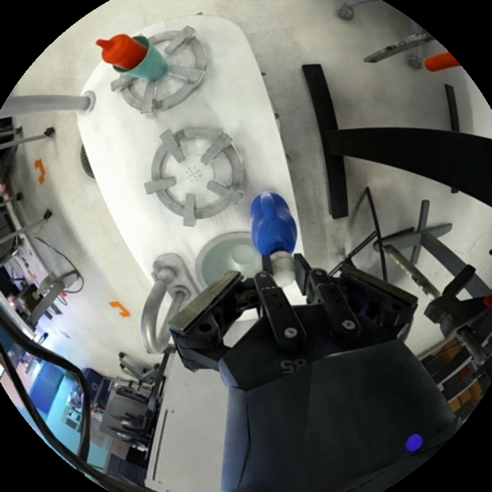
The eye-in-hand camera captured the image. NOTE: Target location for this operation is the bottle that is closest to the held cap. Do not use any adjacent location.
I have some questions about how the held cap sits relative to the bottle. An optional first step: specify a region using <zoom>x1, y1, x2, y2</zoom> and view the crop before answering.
<zoom>230, 220, 330, 320</zoom>
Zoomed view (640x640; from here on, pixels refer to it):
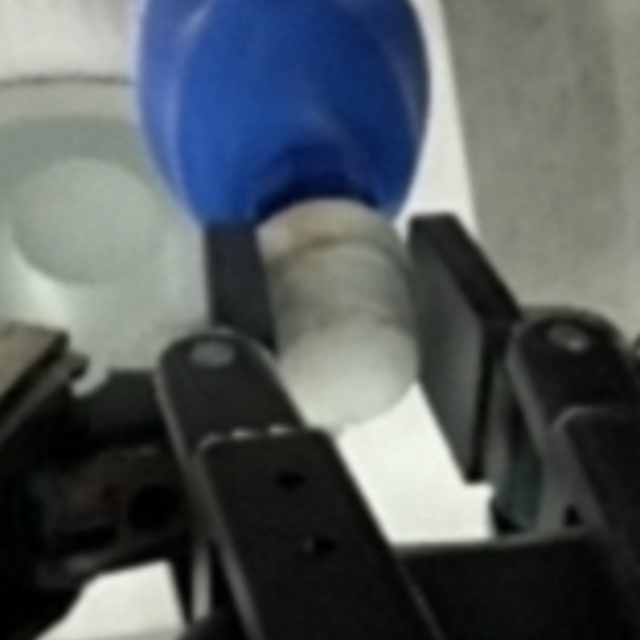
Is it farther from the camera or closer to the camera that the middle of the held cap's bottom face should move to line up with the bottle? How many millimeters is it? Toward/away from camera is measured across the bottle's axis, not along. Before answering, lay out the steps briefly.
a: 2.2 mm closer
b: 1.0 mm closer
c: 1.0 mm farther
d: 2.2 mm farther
Leading end at [323, 270], bottle at [314, 226]
Gap along the axis ≈ 8.4 mm
Pushed straight on, it lands at [316, 238]
Its miss has a component of 12.2 px farther from the camera
Scale that way ≈ 5.53 px/mm
Offset = 12.2 / 5.53 = 2.2 mm
Final answer: a
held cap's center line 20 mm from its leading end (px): [343, 357]
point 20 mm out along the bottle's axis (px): [332, 306]
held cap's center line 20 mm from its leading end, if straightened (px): [341, 357]
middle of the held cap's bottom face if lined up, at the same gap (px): [321, 258]
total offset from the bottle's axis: 2.2 mm
